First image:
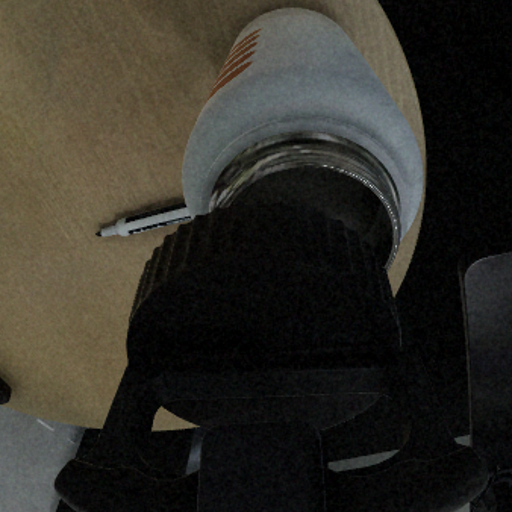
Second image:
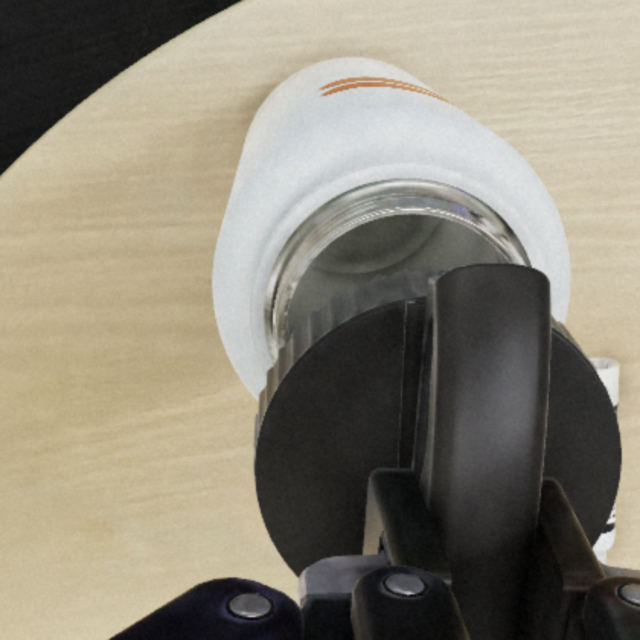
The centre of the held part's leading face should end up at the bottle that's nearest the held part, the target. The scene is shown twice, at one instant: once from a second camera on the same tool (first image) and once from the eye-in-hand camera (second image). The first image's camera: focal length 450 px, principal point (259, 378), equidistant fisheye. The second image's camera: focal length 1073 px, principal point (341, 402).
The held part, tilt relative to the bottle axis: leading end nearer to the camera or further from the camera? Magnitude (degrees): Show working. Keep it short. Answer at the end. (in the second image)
If it were straight, the held part would be seen about 24° from end-on
It's seen about 22° from end-on
Its rear end leans 24 - 22 = 2° nearer to the camera, so its leading end points further from the camera
So: Further, 2°
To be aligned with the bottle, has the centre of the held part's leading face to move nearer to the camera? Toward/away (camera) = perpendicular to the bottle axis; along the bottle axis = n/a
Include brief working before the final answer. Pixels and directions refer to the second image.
The second image: leading end at (426, 433), bottle at (408, 336)
The first image: leading end at (264, 310), bottle at (306, 245)
Let g be the gap along the axis, d the offset away from the second image's camera, and s the offset to the right in the second image
s ≈ -2.7 mm
In the second image it looks 19.6 mm out along the axis: 0.32 g + 0.95 d + 0.02 s = 19.6
In the first image it looks 16.8 mm out along the axis: 0.6 g + 0.3 d + 0.74 s = 16.8
Solving: g = 25.2 mm, d = 12.2 mm
So: Yes
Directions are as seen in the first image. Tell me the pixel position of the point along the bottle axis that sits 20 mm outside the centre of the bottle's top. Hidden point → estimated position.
(309, 289)
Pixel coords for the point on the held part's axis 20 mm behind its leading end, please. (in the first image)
(263, 367)
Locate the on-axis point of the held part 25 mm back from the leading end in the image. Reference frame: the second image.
(442, 484)
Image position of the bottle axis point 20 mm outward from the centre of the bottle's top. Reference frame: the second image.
(418, 366)
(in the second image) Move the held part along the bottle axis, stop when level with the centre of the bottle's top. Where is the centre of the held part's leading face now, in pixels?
(412, 389)
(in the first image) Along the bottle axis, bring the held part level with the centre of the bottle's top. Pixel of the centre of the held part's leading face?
(267, 253)
